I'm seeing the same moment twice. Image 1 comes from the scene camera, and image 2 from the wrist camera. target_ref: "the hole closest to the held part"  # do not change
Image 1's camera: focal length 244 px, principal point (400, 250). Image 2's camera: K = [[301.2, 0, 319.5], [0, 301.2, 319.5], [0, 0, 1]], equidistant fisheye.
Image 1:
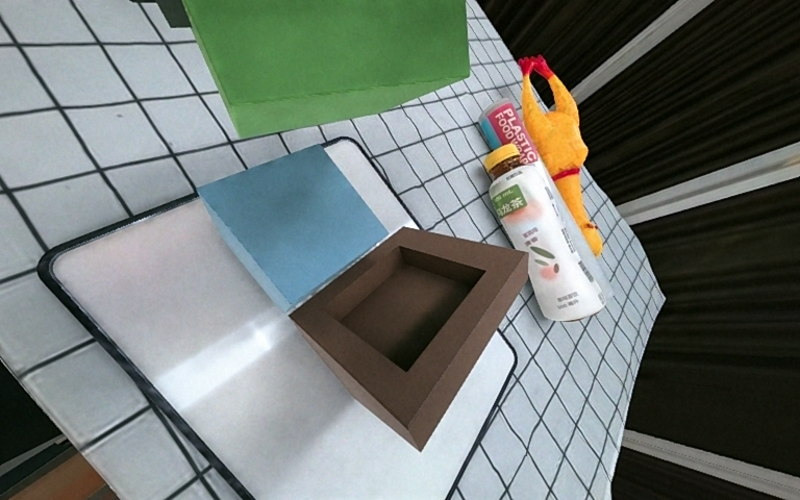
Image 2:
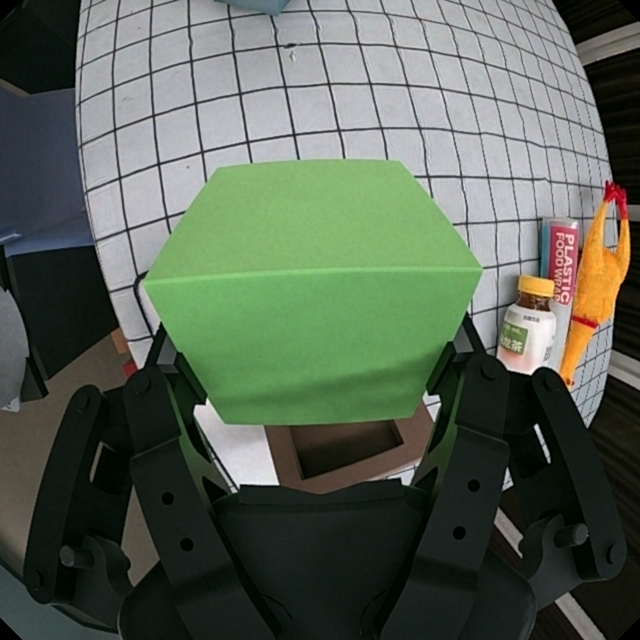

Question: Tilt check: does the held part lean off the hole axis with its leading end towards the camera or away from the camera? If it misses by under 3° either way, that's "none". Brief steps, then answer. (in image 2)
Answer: If it were straight, the held part would be seen about 33° from end-on
It's seen about 37° from end-on
Its tail end leans 37 - 33 = 4° away from the camera, so its leading end points towards the camera
So: towards
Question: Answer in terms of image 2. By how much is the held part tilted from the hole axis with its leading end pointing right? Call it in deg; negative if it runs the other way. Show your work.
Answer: Leading end at (315, 349)
50 mm back along its center line: (311, 253)
If it were straight, that would be at (293, 263)
The difference has a component of 19.5 px right
At about 3.21 px/mm, that's 19.5 / 3.21 = 6.1 mm
Its tail end leans asin(6.1 / 50) = 7° that way, so its leading end points left
So: -7
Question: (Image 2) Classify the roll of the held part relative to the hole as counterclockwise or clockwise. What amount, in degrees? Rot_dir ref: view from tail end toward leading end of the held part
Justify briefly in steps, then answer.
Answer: Across its leading end, its midline runs from (234, 352) to (395, 345)
Matched to the hole, that would run from (234, 369) to (389, 330)
So it's rolled about 15° clockwise
So: 15° clockwise
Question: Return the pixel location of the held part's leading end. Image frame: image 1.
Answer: (338, 113)
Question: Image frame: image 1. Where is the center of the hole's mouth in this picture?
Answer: (401, 290)
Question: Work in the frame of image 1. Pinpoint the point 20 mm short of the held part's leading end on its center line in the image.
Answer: (320, 50)
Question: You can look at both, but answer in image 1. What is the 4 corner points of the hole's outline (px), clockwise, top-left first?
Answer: (320, 308), (398, 245), (486, 270), (406, 372)
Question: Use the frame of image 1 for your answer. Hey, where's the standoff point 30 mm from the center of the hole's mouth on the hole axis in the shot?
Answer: (387, 251)
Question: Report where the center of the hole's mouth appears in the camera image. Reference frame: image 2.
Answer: (336, 416)
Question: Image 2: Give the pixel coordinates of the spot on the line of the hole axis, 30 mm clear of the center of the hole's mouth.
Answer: (332, 401)
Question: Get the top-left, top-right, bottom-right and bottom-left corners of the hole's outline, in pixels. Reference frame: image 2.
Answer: (275, 389), (365, 358), (404, 443), (301, 480)
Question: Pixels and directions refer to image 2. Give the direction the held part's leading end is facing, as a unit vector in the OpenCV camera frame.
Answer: [0.01, 0.68, 0.74]
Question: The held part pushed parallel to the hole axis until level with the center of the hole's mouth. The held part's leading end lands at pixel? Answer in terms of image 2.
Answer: (333, 421)
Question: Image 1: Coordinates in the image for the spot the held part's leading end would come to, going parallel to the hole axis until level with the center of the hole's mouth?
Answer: (401, 294)
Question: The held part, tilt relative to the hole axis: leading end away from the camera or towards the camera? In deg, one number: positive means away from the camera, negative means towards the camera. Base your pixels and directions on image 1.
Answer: -7
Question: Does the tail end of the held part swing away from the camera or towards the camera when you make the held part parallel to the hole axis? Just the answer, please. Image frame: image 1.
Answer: towards
